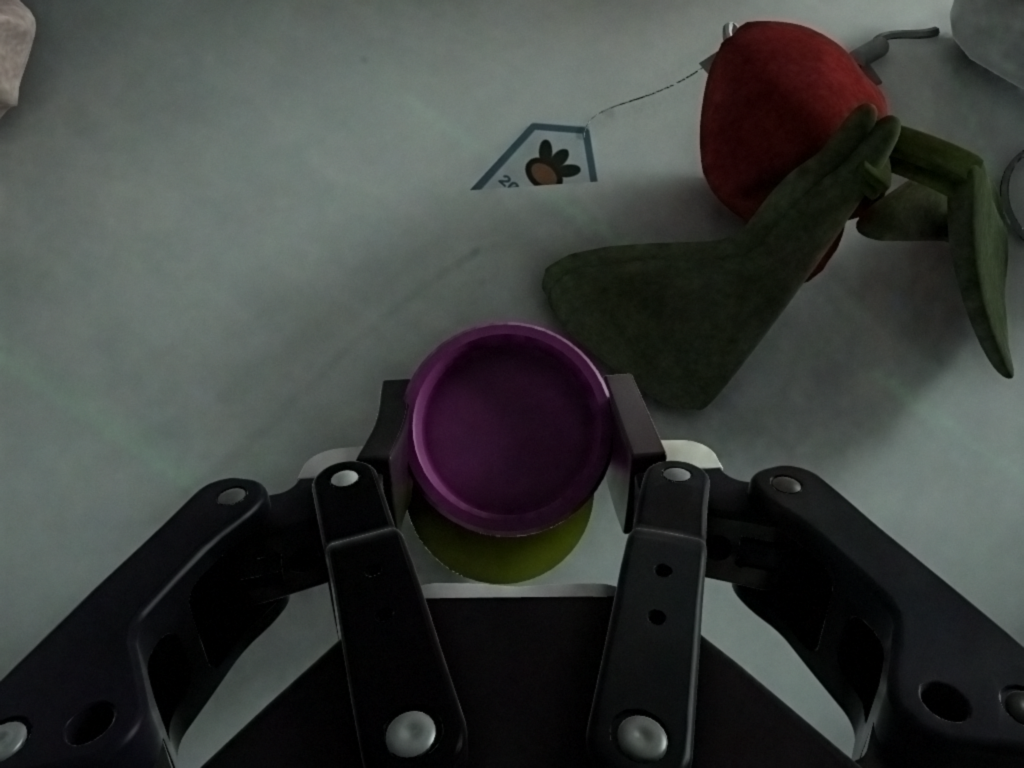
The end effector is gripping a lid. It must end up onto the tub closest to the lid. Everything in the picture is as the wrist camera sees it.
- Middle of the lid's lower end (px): (507, 429)
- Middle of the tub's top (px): (501, 483)
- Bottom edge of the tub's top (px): (501, 585)
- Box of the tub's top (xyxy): [404, 389, 594, 584]
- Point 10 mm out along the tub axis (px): (508, 478)
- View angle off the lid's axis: 11°
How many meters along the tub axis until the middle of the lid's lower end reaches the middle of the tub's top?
Hard to tell from nearly end-on: about 0.0000 to 0.0140 m. A side view would settle it.
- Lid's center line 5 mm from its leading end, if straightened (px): (511, 424)
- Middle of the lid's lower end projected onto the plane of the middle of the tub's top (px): (504, 433)
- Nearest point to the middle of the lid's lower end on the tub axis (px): (505, 480)
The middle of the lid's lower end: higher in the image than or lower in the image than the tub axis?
Higher
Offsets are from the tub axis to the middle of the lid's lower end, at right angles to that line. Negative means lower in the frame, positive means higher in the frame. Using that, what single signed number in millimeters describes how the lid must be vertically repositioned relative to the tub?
-12.3 mm
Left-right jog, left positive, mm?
0.6 mm
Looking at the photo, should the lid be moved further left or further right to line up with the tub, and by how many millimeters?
Further left, 0.6 mm
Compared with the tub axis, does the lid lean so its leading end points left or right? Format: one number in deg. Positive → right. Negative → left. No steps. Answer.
10
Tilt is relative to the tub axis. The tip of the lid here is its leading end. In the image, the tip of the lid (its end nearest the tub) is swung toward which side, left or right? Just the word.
right
